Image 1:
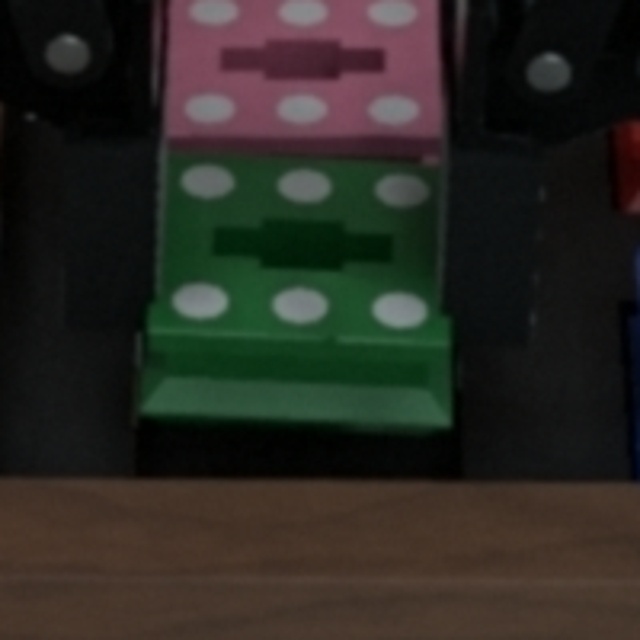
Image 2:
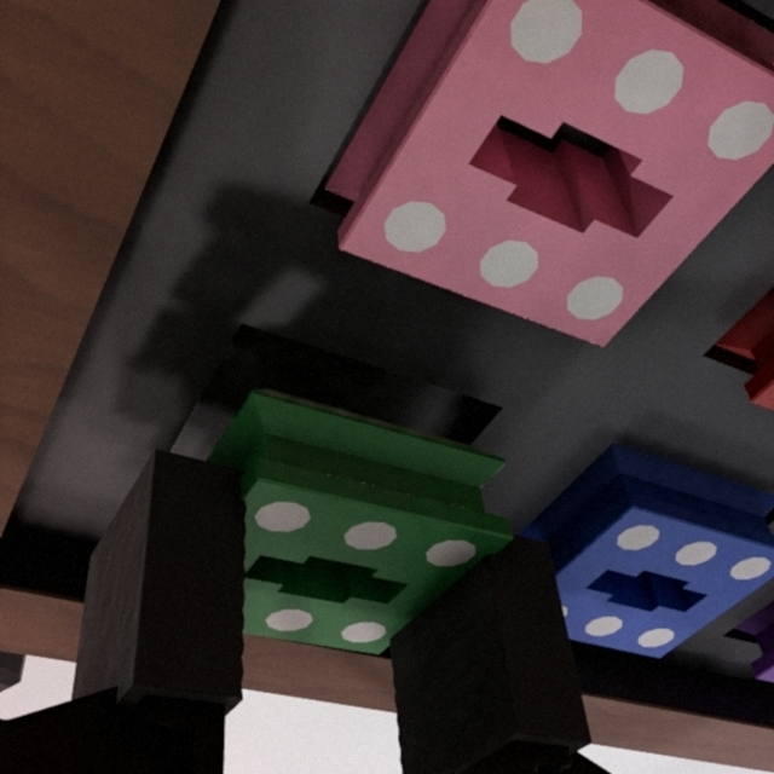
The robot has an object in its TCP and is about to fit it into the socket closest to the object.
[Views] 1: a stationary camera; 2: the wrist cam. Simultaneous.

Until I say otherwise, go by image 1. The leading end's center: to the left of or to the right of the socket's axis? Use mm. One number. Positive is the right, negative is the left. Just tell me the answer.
-0.1

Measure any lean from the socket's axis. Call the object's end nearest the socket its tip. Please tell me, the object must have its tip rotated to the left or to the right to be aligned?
To the right.

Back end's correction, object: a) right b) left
b

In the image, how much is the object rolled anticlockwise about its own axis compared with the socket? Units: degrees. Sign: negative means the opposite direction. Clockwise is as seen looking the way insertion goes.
-0.8

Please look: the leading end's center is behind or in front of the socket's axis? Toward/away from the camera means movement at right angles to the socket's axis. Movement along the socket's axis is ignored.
Behind

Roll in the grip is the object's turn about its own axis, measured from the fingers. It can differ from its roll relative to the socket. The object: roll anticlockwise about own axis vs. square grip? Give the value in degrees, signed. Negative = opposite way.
-0.2

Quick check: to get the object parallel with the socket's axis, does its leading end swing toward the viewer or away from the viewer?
Toward
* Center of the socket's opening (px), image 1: (298, 392)
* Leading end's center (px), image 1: (297, 347)
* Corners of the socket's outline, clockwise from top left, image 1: (139, 296), (460, 299), (465, 492), (128, 490)
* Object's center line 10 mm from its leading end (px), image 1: (302, 254)
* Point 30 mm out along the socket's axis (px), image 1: (299, 98)
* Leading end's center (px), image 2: (321, 482)
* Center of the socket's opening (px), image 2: (317, 456)
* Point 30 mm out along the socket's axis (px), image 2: (329, 740)
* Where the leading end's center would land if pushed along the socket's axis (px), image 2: (320, 450)
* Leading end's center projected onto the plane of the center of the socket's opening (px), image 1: (297, 386)

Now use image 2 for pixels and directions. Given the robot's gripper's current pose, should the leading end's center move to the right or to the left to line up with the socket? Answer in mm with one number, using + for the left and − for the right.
0.3

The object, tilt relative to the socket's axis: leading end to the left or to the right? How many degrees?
0.5° left

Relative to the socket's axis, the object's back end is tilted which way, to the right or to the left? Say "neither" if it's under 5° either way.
neither
